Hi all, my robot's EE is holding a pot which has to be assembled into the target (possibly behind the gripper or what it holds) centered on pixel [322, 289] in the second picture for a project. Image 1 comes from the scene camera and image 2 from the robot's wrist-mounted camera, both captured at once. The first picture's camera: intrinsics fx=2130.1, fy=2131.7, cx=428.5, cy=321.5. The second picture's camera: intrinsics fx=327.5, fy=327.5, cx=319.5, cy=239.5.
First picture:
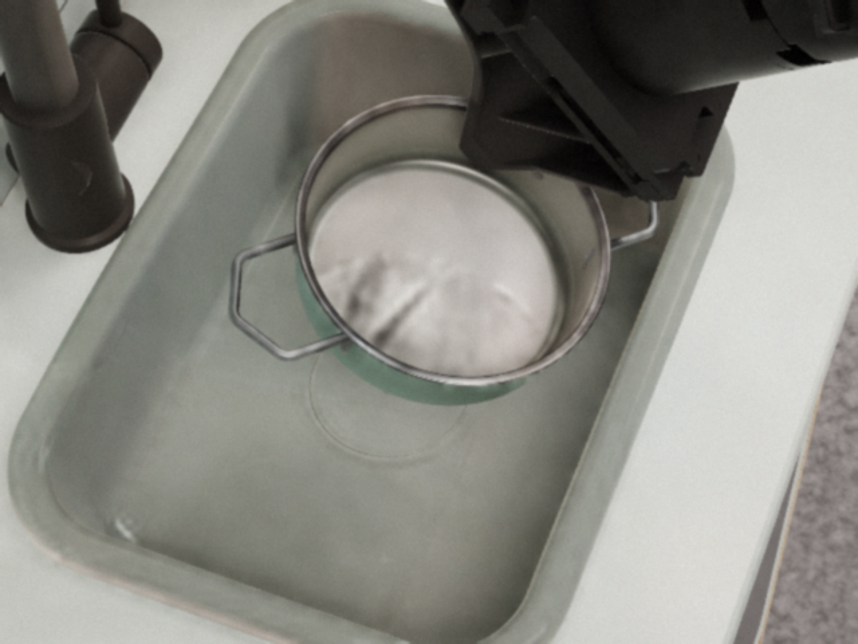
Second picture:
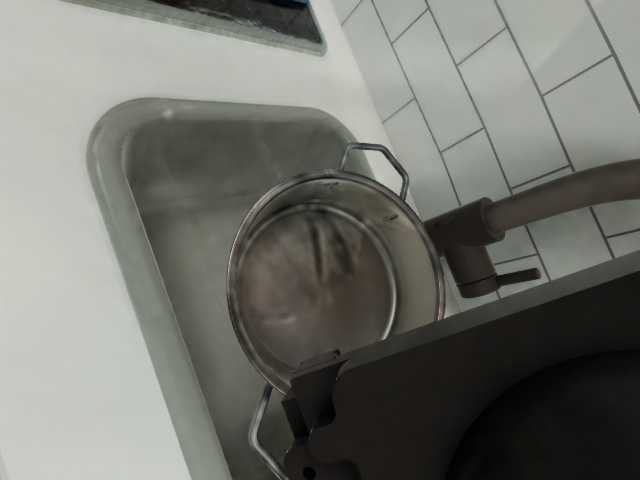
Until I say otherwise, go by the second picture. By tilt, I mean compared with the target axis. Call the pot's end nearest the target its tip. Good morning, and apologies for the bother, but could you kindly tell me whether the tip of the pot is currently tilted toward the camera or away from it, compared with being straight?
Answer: Away
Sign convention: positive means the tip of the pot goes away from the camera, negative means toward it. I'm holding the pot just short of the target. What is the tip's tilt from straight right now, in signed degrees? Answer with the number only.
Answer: 16
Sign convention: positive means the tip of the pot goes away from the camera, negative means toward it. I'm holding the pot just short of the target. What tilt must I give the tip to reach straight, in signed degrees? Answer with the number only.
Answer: -16
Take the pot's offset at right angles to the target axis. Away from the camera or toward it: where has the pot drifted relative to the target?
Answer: Toward it
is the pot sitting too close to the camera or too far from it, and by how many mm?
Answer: too close to the camera, 19.2 mm
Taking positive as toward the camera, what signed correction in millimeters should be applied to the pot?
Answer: -19.2 mm
